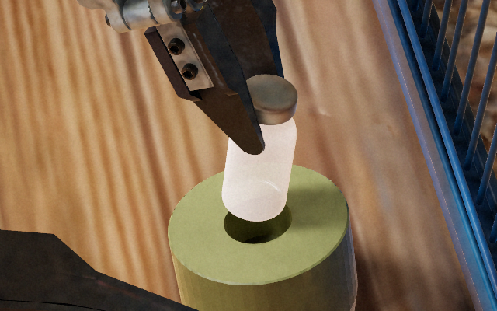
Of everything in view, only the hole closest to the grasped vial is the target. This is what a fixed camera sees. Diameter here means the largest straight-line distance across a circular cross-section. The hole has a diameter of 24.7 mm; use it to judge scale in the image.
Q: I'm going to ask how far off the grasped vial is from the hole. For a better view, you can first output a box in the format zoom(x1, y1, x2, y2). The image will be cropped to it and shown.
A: zoom(140, 30, 370, 260)
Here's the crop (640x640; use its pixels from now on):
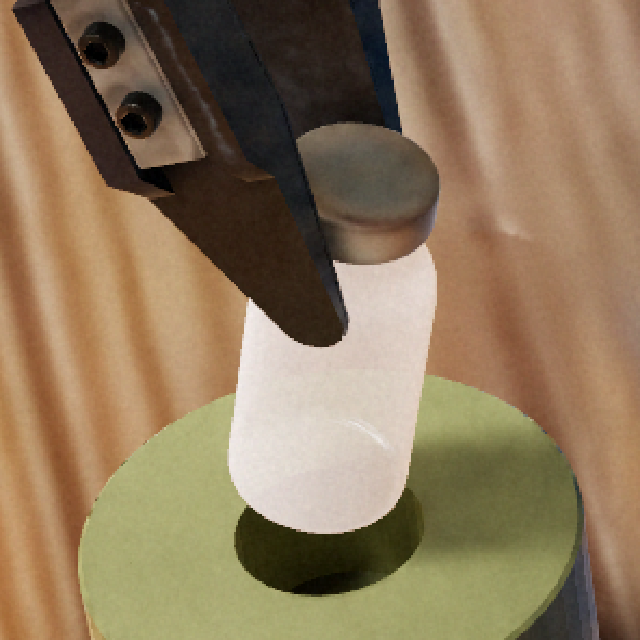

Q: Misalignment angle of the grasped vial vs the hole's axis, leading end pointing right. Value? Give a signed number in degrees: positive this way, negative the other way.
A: -13

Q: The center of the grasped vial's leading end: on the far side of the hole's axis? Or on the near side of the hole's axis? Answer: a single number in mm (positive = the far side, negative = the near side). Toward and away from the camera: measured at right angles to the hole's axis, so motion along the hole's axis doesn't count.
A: +4

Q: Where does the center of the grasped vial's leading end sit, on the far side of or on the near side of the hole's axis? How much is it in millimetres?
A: 4 mm to the far side

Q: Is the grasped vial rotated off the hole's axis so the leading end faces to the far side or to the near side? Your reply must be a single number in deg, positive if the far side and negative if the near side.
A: +5

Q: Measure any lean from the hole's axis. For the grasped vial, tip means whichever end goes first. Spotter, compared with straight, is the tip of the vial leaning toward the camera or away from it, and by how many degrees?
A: Away from the camera, 5°
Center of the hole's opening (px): (329, 530)
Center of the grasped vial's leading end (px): (316, 475)
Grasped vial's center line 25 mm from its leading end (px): (337, 333)
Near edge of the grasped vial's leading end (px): (324, 539)
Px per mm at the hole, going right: 7.8
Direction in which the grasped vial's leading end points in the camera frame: [-0.10, 0.73, 0.68]
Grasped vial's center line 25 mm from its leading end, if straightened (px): (291, 325)
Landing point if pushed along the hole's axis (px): (321, 508)
